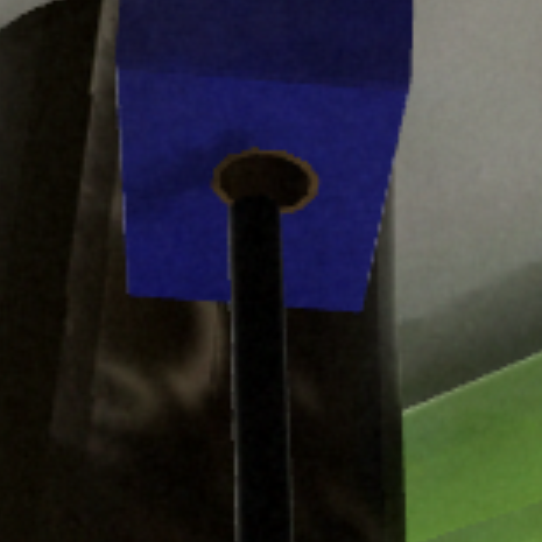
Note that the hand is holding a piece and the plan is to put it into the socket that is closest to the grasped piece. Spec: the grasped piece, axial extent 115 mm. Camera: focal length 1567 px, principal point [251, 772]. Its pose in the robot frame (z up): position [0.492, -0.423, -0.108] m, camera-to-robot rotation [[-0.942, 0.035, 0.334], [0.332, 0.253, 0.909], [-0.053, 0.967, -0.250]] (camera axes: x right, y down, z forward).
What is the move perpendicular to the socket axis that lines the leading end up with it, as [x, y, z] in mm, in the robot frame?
[1.4, 5.8, 0.0]
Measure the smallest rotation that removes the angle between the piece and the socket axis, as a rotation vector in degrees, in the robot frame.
[-3, 6, 0]
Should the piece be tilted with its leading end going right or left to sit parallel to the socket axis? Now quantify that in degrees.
4 degrees right
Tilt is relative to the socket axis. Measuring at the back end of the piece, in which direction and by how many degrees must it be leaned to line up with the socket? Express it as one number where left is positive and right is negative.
+4°
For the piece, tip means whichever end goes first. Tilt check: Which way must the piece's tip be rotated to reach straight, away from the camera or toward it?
The tip must be rotated 5° toward the camera.
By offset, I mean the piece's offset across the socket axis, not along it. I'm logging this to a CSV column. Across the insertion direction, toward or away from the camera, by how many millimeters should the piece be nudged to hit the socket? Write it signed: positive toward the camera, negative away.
-5.9
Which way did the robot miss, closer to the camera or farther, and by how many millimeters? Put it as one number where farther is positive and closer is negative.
-5.9 mm
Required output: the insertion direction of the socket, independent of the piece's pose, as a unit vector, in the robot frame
[0.00, 0.00, -1.00]
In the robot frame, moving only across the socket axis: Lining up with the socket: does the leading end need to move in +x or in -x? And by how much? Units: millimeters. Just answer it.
1.4 mm +x
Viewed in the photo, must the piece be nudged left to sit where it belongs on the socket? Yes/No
No
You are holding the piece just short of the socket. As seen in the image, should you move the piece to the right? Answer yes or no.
Yes
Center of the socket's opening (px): [264, 183]
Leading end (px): [254, 212]
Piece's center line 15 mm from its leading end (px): [259, 375]
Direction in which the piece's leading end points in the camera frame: [-0.03, -0.94, 0.33]
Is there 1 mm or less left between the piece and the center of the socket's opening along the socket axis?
No
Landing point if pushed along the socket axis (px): [258, 137]
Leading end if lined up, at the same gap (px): [260, 255]
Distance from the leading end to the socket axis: 6.0 mm
